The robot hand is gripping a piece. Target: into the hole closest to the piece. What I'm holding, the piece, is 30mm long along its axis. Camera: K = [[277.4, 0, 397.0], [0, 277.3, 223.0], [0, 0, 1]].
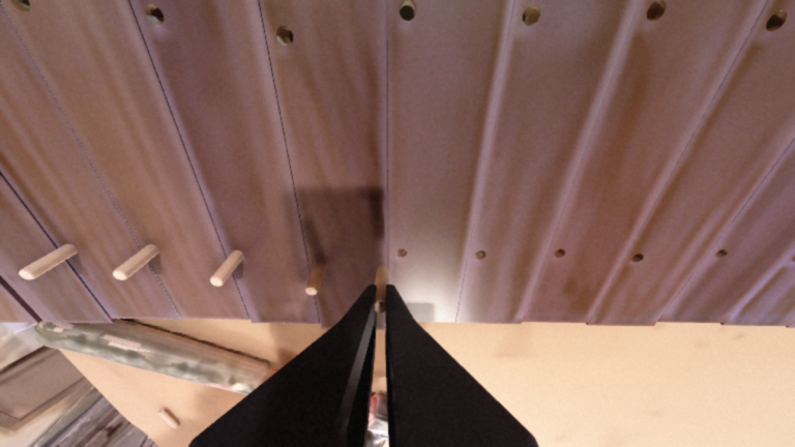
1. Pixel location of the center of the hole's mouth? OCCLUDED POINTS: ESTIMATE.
(401,252)
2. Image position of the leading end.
(382,270)
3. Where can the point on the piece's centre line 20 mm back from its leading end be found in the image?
(381,292)
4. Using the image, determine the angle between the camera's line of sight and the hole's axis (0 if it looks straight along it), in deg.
37
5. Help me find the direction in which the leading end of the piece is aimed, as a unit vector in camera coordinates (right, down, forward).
[-0.02, -0.28, 0.96]
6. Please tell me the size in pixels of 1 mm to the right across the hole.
2.0
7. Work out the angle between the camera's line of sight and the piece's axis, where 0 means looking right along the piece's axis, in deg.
26
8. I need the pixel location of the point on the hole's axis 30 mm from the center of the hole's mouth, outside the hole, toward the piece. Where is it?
(401,298)
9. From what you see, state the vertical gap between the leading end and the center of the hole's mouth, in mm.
9.6
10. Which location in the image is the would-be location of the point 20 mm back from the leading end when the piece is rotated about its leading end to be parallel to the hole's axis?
(380,303)
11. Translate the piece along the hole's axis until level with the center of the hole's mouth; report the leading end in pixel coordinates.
(383,257)
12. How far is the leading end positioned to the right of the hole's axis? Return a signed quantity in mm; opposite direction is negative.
-8.6
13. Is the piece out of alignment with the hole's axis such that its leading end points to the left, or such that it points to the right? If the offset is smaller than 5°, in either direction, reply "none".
none
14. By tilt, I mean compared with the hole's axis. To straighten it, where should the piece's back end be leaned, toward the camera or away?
It should be leaned away from the camera.
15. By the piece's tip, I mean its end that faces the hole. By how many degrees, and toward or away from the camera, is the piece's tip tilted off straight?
15 degrees, away from the camera.
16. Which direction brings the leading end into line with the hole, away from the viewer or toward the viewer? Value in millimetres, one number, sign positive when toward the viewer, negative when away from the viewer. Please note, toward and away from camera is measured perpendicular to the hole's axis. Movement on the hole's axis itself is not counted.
3.3
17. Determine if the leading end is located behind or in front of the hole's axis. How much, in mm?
3.3 mm behind
